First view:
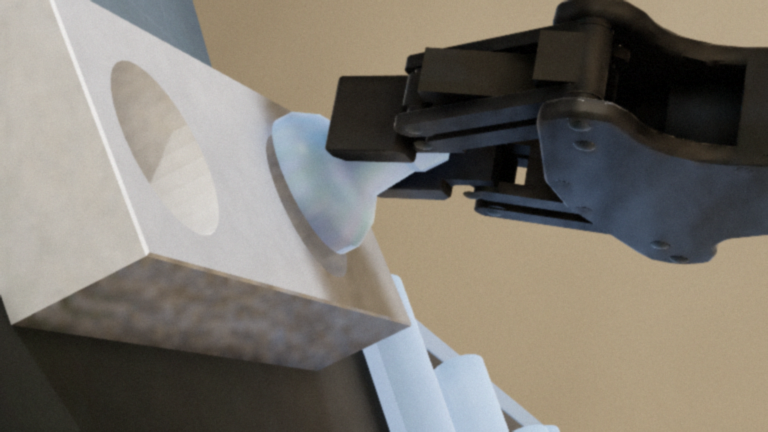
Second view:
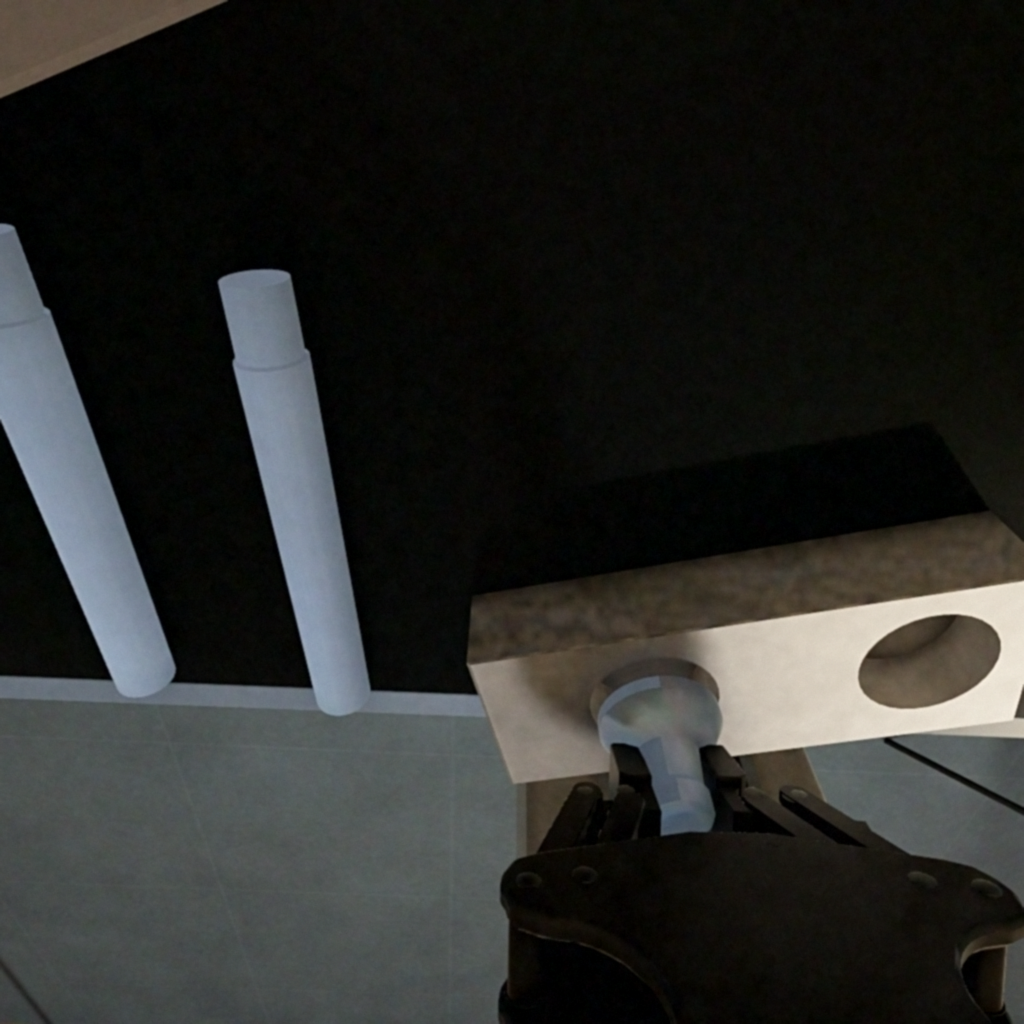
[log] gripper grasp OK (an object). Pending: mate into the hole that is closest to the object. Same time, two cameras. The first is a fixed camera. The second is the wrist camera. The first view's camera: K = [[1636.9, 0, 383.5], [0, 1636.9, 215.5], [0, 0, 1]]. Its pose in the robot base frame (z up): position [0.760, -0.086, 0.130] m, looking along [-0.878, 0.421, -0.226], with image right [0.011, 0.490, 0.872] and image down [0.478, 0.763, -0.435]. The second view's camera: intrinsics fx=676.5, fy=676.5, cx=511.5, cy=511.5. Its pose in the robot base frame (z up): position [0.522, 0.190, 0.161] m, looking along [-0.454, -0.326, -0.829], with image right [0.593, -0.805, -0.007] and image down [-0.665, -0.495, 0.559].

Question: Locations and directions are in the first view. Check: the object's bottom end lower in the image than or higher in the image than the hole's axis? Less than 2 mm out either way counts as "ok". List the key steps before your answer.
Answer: Leading end at (310, 186), hole at (307, 205)
Gap along the axis ≈ 2.7 mm
Pushed straight in, it lands at (301, 191)
Its miss has a component of 15.7 px toward the top of the picture
Scale that way ≈ 4.26 px/mm
Offset = 15.7 / 4.26 = 3.7 mm
Final answer: Higher

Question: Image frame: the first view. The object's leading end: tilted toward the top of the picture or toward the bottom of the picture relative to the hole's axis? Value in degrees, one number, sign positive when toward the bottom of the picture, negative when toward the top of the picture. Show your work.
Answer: Leading end at (310, 186)
10 mm back along its center line: (347, 167)
If it were straight, that would be at (347, 167)
The difference has a component of 0.2 px toward the bottom of the picture
At about 4.28 px/mm, that's 0.2 / 4.28 = 0.0 mm
Its back end leans asin(0.0 / 10) = 0° that way
Final answer: 0

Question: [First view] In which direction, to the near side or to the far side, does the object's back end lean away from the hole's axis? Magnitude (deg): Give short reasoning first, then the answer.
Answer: If it were straight, the object would be seen about 75° from end-on
It's seen about 75° from end-on
Its back end leans 75 - 75 = 0°
Final answer: 0°
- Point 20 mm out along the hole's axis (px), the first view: (381, 168)
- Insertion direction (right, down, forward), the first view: [-0.87, 0.43, 0.23]
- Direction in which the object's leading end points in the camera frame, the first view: [-0.87, 0.43, 0.23]
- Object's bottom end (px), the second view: (658, 718)
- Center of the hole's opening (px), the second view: (654, 702)
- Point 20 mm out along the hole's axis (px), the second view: (666, 761)
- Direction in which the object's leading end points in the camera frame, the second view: [0.01, -0.55, 0.83]
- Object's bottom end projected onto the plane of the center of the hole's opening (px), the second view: (656, 710)

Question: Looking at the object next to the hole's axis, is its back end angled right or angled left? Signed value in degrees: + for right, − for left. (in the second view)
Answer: 0
